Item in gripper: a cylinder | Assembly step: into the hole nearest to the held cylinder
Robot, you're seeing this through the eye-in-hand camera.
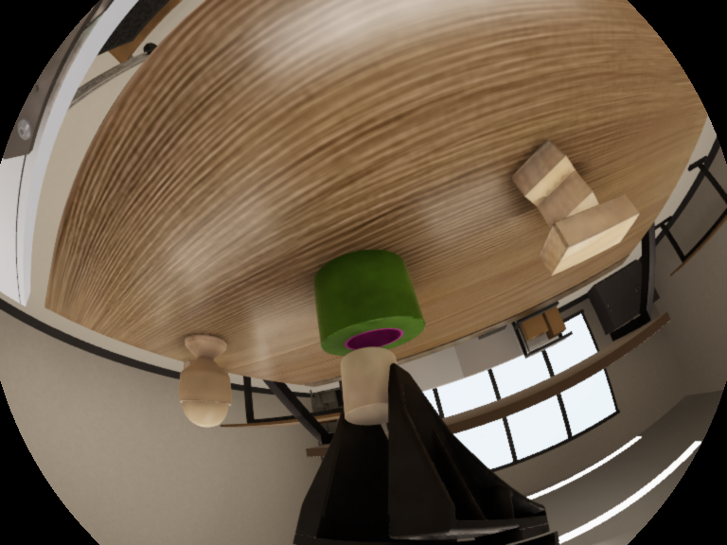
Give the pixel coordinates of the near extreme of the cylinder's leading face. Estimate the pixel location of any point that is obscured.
(364, 346)
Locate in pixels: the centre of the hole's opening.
(374, 340)
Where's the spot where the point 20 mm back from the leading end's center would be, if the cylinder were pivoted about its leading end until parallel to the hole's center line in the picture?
(376, 398)
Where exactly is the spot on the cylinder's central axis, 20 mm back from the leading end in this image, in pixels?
(373, 396)
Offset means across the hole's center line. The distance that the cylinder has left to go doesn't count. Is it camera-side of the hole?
Yes.
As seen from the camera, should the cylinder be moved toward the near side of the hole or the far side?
far
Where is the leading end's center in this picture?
(368, 362)
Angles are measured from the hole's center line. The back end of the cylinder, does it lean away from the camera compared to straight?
No
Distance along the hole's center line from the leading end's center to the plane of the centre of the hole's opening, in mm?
13.1 mm
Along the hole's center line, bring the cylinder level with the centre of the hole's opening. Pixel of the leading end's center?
(363, 339)
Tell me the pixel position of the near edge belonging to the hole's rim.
(372, 331)
